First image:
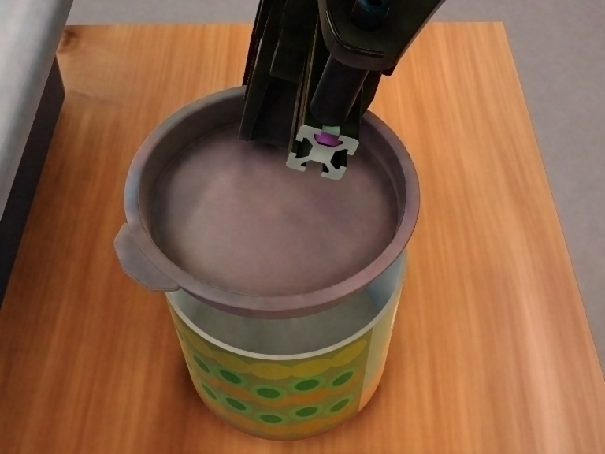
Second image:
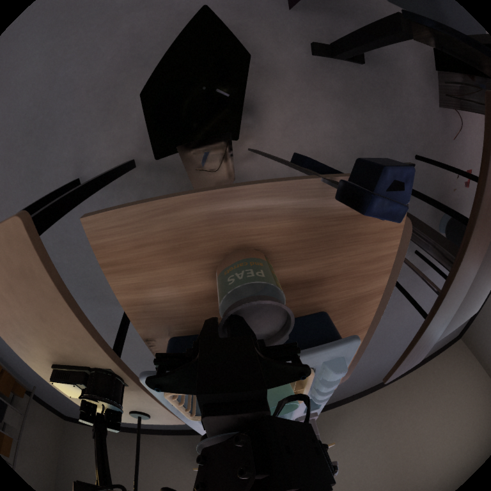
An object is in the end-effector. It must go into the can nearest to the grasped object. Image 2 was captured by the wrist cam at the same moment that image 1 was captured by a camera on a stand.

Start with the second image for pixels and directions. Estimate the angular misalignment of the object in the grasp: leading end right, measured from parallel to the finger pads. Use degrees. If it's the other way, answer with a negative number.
-0.2
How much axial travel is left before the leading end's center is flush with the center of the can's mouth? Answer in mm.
13.9 mm
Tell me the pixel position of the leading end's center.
(255, 320)
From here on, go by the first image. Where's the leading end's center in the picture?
(273, 210)
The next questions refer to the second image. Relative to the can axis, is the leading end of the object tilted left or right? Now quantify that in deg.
0.3° right
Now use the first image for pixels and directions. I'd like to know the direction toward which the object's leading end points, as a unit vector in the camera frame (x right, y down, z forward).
[-0.03, 0.60, 0.80]
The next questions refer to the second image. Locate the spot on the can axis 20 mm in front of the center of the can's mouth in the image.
(257, 324)
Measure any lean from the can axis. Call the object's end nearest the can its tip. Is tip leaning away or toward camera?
away
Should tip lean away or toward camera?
toward
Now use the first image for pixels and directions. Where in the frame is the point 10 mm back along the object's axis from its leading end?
(273, 182)
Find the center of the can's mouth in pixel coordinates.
(282, 246)
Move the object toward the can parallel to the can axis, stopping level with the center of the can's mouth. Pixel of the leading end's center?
(275, 243)
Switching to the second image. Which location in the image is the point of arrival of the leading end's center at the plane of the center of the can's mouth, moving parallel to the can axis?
(252, 309)
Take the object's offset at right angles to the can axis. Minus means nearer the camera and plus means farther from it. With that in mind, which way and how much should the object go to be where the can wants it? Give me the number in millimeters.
-1.7 mm
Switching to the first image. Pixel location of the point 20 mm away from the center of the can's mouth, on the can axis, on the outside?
(280, 196)
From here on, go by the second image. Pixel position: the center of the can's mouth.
(253, 307)
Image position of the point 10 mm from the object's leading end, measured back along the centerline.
(257, 328)
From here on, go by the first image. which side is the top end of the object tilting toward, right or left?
right
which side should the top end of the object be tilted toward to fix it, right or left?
left
